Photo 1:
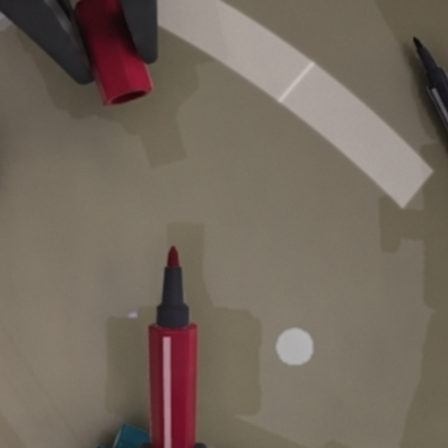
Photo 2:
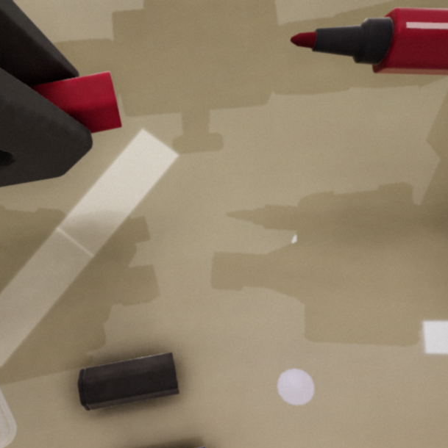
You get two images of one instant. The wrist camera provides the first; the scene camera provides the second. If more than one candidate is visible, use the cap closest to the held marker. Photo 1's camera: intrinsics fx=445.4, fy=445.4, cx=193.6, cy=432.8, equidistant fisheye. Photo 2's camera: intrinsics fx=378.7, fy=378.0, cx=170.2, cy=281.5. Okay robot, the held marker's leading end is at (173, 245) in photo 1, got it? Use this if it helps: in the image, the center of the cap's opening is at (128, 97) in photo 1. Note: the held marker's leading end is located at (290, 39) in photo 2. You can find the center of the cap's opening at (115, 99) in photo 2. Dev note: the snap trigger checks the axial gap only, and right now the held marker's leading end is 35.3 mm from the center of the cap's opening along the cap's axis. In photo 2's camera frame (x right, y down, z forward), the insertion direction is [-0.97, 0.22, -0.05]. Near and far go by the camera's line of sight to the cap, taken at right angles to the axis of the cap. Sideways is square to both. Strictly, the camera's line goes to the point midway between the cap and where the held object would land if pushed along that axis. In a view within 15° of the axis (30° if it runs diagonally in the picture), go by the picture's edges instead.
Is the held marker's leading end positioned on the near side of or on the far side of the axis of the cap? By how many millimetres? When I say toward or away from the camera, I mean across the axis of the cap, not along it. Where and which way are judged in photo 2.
5.4 mm to the near side
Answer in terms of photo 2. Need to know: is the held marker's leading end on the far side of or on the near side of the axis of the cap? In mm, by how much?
5.4 mm to the near side
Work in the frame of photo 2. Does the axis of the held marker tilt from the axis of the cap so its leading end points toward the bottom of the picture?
no
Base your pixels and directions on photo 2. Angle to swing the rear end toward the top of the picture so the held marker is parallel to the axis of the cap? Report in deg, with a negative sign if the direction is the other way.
11
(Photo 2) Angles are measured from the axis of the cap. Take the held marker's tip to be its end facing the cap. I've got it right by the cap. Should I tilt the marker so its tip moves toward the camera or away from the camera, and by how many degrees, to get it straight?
Tip toward the camera, 12°
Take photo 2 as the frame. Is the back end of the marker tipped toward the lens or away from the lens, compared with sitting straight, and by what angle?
Toward the lens, 12°
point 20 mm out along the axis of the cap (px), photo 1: (153, 178)
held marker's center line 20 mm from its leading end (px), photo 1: (172, 335)
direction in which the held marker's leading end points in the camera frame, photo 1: [0.02, -0.88, -0.48]
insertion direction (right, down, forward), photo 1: [-0.27, -0.82, -0.50]
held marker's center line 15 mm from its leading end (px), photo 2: (369, 41)
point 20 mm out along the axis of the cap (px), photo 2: (209, 80)
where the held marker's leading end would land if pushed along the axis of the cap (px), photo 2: (110, 74)
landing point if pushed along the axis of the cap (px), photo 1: (124, 90)
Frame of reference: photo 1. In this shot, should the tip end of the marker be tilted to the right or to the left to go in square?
It should be tilted to the left.
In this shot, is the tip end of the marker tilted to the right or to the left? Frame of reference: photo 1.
It's tilted to the right.
